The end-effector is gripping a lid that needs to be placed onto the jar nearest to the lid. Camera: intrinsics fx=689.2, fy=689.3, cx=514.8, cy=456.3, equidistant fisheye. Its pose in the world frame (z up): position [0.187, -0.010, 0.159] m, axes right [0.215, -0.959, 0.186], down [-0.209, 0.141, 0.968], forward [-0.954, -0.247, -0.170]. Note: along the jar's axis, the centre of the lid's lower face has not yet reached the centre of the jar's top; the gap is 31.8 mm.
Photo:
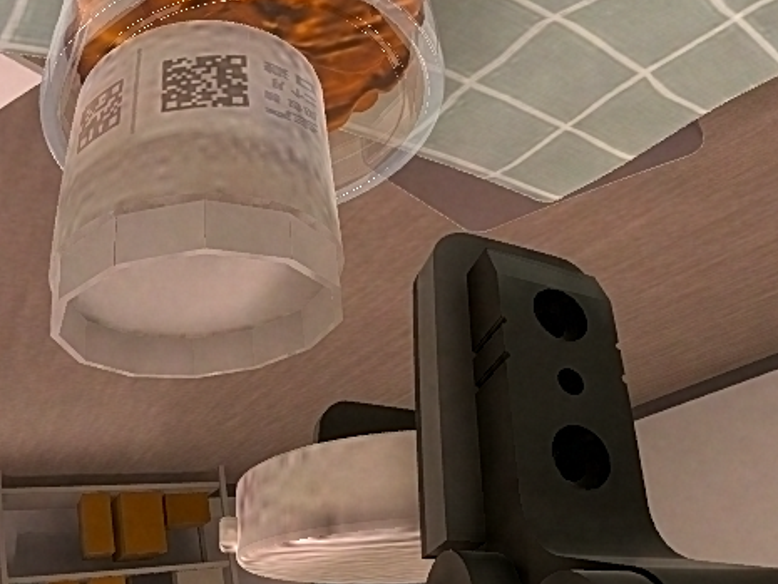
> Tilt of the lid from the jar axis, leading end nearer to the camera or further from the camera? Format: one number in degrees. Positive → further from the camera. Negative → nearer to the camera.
4
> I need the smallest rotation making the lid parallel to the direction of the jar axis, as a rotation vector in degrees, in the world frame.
[7, -5, 0]
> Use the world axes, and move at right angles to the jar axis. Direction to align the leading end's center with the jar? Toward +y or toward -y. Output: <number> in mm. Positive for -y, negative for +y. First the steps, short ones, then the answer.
Move to the right ≈ -31.9 mm, along [-0.05, -1.00, 0.00]
Move further from the camera ≈ 4.7 mm, along [-1.00, 0.05, 0.00]
y: -31.9 × -1.0 + 4.7 × 0.05 = 32.1 mm
Final answer: -32.1
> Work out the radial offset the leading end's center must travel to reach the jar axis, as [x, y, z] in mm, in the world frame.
[-3.3, 32.1, 0.0]
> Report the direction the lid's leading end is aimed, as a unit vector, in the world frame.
[-0.08, -0.12, -0.99]
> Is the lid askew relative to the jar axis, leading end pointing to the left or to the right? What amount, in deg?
right, 7 degrees
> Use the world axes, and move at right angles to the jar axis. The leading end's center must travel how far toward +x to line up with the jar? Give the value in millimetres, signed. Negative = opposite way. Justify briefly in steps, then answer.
Move to the right ≈ -31.9 mm, along [-0.05, -1.00, 0.00]
Move further from the camera ≈ 4.7 mm, along [-1.00, 0.05, 0.00]
x: -31.9 × -0.05 + 4.7 × -1.0 = -3.1 mm
Final answer: -3.1
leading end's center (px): [425, 489]
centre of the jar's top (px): [198, 325]
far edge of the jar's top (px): [219, 375]
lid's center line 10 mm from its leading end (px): [429, 556]
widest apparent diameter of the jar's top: 292 px
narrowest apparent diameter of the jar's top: 127 px
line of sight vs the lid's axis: 76 degrees
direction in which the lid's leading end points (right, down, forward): [-0.09, -0.96, 0.28]
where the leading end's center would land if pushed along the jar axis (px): [394, 291]
